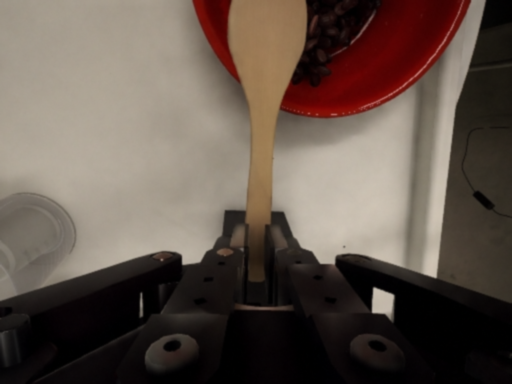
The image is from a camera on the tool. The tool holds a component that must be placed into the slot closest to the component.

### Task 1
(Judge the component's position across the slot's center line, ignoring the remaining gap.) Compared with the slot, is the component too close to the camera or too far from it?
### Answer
Too far

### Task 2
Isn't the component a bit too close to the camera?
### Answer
No

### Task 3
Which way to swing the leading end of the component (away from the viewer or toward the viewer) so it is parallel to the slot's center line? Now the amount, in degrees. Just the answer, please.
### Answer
away, 1°

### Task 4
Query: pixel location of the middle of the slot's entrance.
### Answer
(247, 305)

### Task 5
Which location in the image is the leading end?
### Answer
(255, 281)

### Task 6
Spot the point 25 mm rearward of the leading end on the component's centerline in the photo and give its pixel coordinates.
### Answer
(258, 234)

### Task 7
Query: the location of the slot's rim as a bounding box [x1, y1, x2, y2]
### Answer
[234, 302, 261, 308]

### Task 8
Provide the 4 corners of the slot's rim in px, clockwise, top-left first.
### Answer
(234, 302), (261, 302), (261, 308), (234, 308)

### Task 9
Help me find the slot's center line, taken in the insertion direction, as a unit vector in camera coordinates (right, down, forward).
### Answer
[-0.05, 0.95, 0.31]

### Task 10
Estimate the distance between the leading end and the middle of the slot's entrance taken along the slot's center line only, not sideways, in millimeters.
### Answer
10.6 mm

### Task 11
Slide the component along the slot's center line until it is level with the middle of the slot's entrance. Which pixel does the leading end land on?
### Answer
(254, 299)

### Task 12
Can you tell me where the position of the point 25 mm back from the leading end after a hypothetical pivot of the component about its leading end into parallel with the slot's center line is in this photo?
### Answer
(258, 235)
